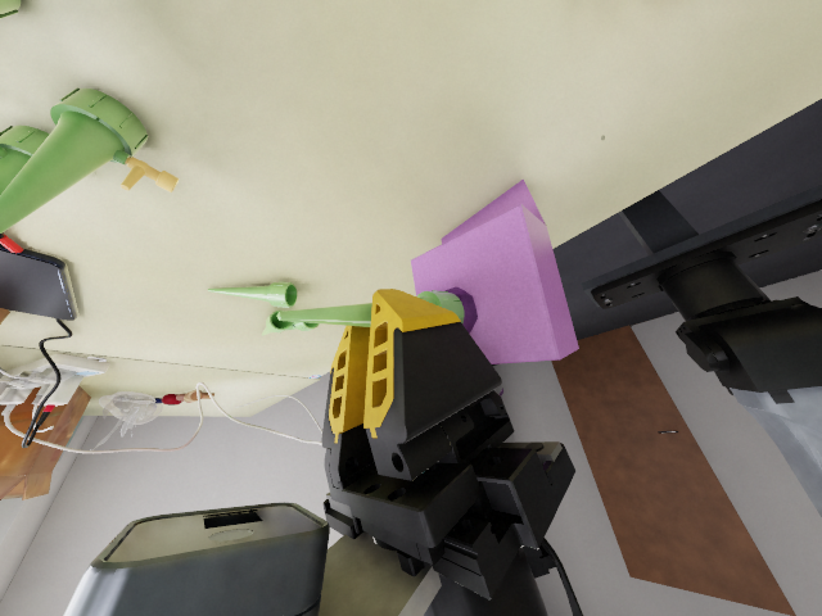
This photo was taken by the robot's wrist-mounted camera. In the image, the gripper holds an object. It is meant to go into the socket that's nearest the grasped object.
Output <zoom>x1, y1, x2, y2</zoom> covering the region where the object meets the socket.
<zoom>320, 210, 550, 440</zoom>
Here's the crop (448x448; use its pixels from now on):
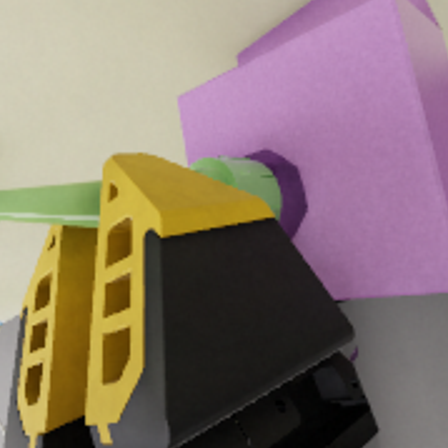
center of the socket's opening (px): (260, 200)
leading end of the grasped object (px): (247, 202)
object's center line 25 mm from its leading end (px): (195, 202)
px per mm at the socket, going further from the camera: 2.4
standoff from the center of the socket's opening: 0.004 m
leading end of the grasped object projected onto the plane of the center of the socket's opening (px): (253, 202)
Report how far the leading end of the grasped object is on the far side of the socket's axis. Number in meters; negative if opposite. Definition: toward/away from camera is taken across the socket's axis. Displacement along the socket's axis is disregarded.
+0.003
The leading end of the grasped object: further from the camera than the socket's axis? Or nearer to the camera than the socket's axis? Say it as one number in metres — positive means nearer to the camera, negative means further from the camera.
-0.003
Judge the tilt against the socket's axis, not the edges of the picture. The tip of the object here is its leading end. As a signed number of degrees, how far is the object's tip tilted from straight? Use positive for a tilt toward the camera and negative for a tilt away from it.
+6°
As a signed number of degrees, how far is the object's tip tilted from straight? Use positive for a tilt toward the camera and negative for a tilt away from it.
+6°
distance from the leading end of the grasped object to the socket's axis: 0.003 m
